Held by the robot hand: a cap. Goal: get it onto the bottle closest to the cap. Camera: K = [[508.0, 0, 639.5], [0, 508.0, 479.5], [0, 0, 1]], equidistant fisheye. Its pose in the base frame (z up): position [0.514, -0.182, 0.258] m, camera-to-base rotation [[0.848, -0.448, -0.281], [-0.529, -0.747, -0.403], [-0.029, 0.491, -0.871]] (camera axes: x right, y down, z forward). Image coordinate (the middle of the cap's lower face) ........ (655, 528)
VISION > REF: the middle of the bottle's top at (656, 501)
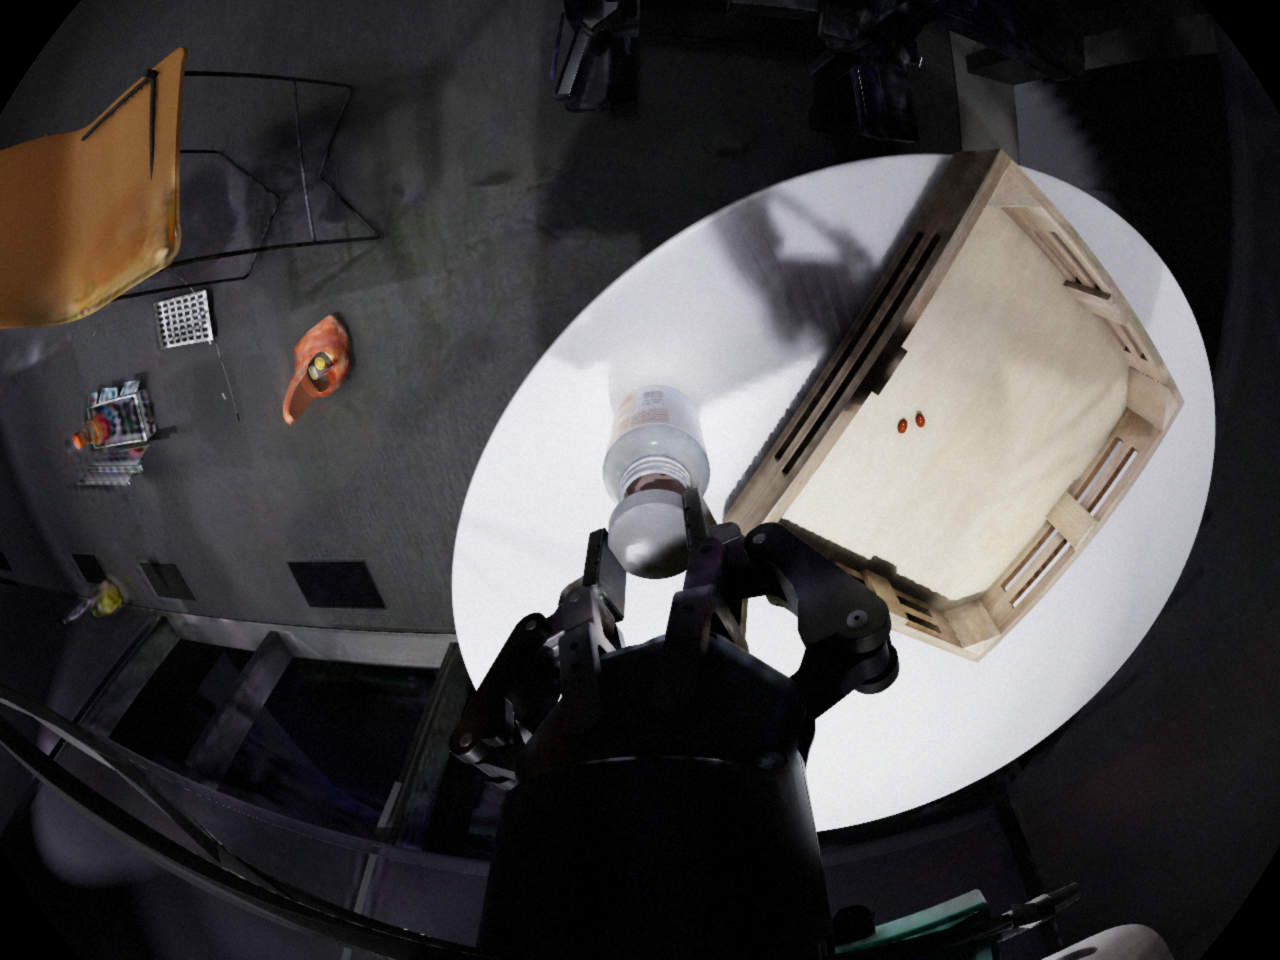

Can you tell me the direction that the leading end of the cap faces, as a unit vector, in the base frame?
[0.00, 0.03, -1.00]

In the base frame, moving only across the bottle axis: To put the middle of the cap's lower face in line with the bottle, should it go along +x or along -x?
-x

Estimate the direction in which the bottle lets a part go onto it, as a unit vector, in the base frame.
[0.00, 0.00, -1.00]

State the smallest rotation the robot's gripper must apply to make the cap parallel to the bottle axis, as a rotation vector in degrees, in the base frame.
[-2, 0, 0]

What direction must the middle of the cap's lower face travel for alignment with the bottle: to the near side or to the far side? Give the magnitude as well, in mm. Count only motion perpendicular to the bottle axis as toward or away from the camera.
Far side, 3.4 mm

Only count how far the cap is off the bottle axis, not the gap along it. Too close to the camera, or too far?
Too close.
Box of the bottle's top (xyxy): [619, 469, 692, 531]
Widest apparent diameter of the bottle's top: 73 px
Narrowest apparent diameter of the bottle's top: 61 px
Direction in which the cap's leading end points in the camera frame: [0.01, -0.51, 0.86]
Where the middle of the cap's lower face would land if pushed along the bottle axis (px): (655, 495)
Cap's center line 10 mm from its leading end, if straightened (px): (655, 542)
